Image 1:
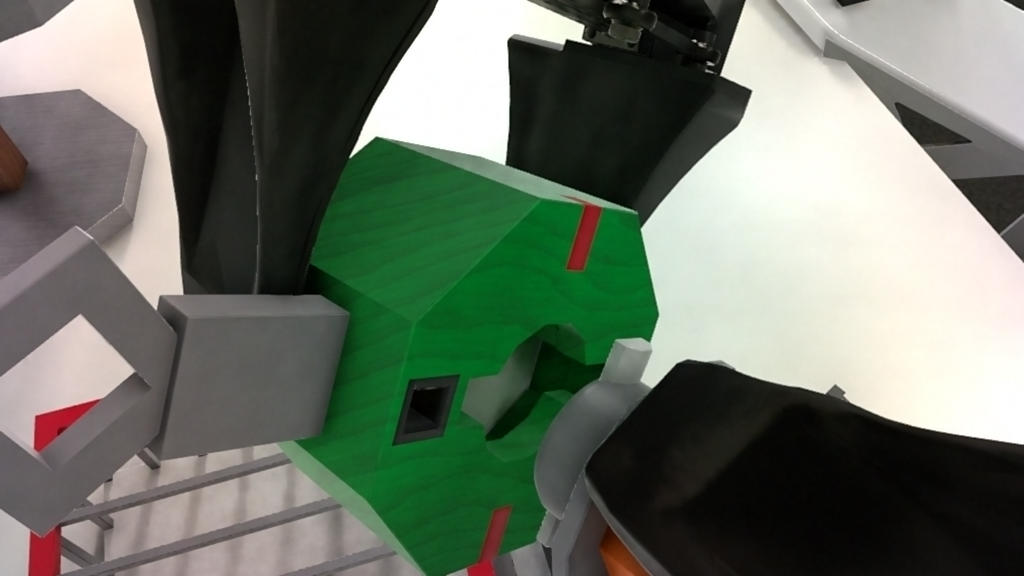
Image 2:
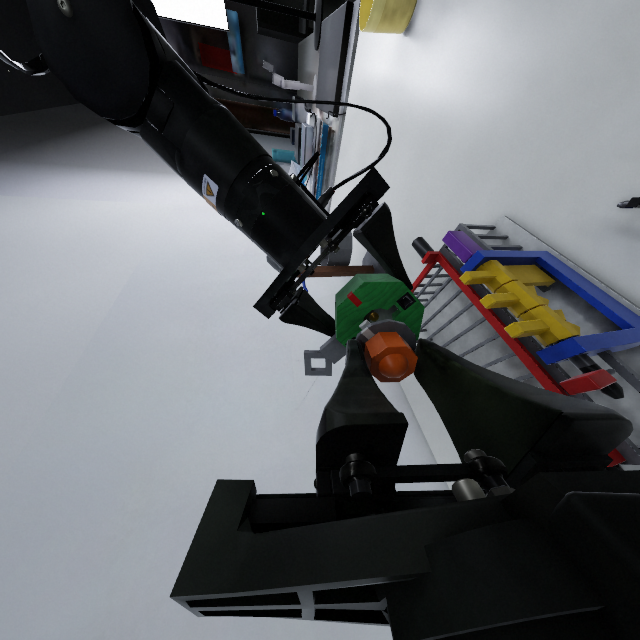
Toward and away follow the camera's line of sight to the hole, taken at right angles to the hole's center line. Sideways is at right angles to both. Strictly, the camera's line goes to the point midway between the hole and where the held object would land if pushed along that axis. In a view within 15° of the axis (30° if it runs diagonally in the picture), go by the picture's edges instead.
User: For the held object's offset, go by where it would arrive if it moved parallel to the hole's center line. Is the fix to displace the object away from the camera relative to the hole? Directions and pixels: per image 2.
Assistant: No
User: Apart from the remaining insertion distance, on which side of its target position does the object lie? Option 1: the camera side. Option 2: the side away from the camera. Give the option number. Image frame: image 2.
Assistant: 2
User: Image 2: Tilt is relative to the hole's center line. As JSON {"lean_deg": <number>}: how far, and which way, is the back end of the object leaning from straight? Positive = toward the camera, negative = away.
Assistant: {"lean_deg": -5}
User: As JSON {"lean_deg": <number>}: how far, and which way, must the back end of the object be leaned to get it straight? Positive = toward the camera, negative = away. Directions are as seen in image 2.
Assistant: {"lean_deg": 5}
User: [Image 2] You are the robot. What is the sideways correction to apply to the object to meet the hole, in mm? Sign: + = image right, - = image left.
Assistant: +5.3 mm
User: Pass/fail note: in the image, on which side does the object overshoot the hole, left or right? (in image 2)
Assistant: Left
